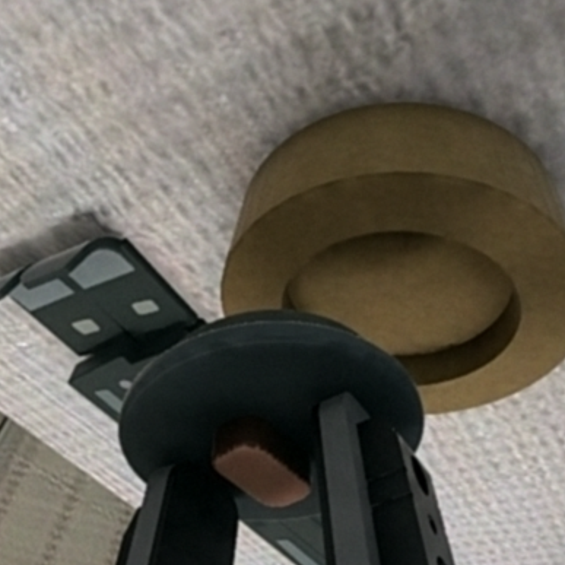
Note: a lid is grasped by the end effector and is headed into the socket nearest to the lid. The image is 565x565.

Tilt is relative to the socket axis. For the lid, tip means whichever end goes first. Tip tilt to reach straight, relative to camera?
5° toward the camera.

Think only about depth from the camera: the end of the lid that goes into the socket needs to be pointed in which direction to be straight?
Toward the camera

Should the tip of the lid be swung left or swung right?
It should be swung right.

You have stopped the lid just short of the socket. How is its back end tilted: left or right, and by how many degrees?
Right, 9°

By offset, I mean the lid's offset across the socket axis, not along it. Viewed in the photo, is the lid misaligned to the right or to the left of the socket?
Left

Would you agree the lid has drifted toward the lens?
Yes

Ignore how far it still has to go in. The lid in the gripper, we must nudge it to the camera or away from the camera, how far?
Away from the camera, 17.4 mm.

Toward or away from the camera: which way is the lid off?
Toward the camera
